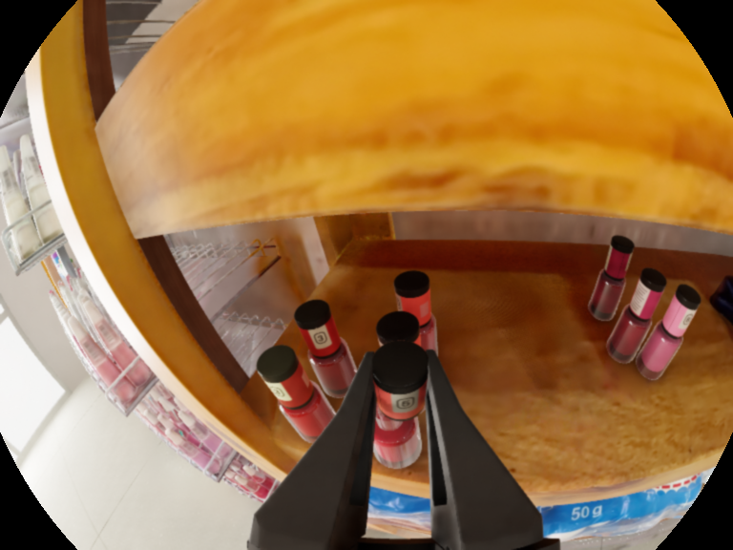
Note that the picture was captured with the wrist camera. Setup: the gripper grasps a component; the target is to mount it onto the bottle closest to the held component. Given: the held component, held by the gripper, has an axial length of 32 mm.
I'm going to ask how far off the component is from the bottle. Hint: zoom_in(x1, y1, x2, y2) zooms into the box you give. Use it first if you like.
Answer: zoom_in(350, 330, 450, 430)
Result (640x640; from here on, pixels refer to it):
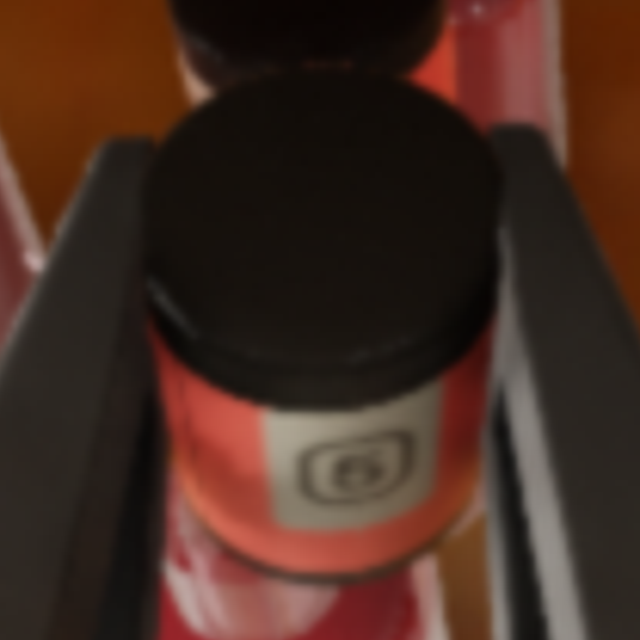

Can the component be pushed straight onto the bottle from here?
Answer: No. Tilt the component's tail end 3° to the left and 4° away from the viewer, pivoting on its lower end. Move the component 7.4 mm to the left and 0.6 mm toward the viewer. Then push it straight on.
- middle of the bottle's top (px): [237, 507]
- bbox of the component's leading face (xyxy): [178, 325, 481, 586]
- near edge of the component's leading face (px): [362, 584]
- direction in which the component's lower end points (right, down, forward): [0.12, 0.80, 0.59]
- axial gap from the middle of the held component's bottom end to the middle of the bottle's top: 4.1 mm
